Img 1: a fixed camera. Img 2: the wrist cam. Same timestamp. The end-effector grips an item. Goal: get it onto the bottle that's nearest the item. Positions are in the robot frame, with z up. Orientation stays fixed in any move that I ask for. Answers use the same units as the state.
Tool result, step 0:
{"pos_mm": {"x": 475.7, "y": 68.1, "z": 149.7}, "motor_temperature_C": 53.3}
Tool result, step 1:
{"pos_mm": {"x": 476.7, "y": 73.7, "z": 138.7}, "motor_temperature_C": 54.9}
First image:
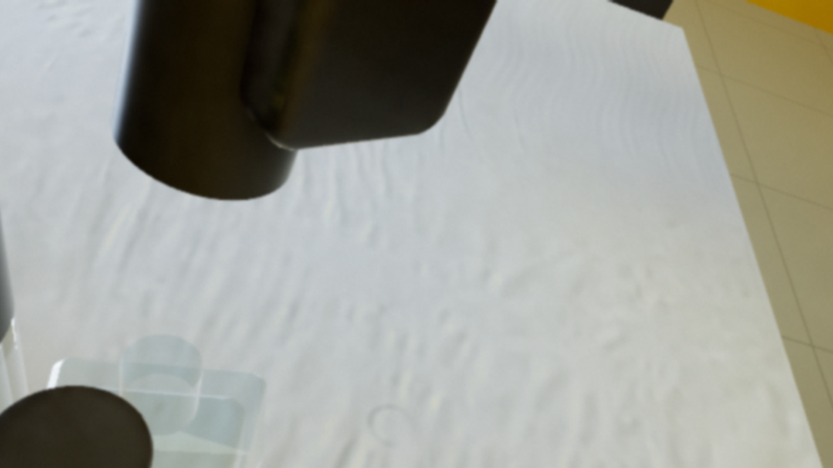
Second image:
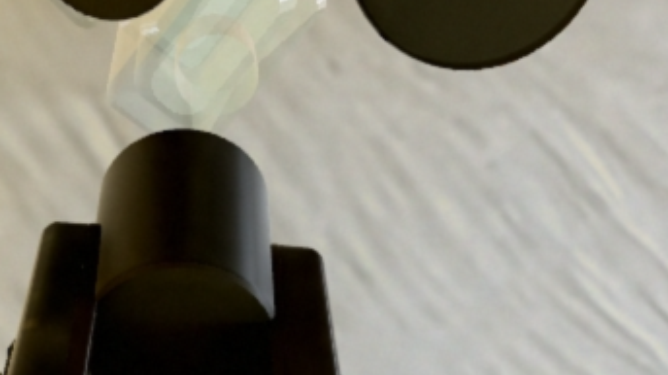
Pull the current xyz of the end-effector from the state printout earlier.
{"x": 476.7, "y": 73.7, "z": 138.7}
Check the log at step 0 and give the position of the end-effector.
{"x": 475.7, "y": 68.1, "z": 149.7}
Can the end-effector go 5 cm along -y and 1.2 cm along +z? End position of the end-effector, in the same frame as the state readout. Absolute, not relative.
{"x": 476.7, "y": 23.7, "z": 150.7}
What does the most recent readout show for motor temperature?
54.9 C
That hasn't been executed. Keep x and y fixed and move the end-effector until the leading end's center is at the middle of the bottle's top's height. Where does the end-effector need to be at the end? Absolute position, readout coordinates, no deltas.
{"x": 476.7, "y": 73.7, "z": 89.7}
